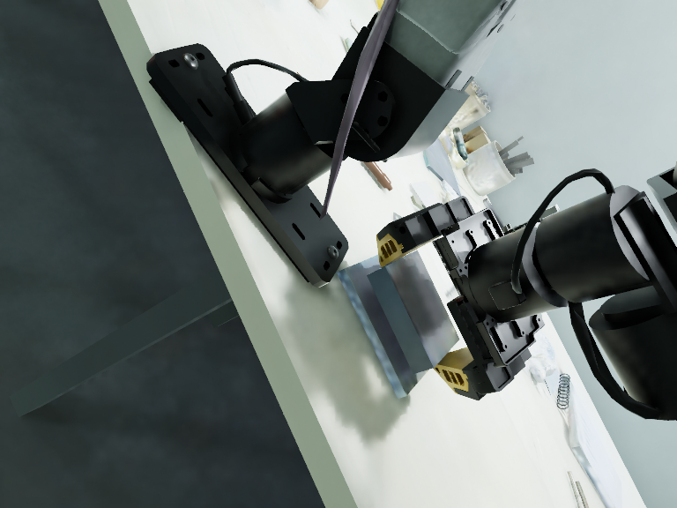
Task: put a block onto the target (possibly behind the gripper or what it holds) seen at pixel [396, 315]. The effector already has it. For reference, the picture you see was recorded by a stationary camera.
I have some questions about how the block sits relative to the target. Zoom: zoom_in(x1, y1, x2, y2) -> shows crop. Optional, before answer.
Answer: zoom_in(180, 208, 480, 508)
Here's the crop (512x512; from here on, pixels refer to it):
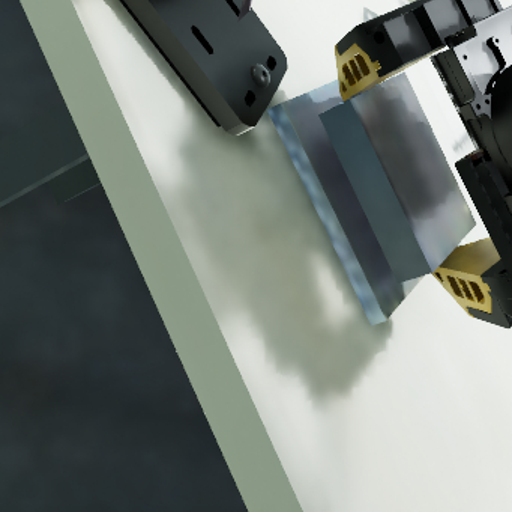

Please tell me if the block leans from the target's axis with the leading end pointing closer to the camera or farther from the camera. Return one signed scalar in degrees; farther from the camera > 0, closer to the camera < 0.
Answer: +4.0

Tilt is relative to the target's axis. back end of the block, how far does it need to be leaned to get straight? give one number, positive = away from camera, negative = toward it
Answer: +4.0°

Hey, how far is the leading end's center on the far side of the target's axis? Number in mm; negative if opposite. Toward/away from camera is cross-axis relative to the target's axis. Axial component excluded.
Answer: -9.2

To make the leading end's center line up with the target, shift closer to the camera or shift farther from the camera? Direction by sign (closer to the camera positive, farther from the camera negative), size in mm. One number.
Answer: -9.2
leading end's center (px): (386,177)
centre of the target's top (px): (369,183)
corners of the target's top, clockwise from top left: (279,101), (356,70), (445,252), (386,322)
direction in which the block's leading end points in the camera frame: [-0.74, 0.39, 0.55]
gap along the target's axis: 14.6 mm
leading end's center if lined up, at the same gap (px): (392,173)
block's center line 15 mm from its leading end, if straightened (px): (410,166)
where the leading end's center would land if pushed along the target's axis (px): (363,186)
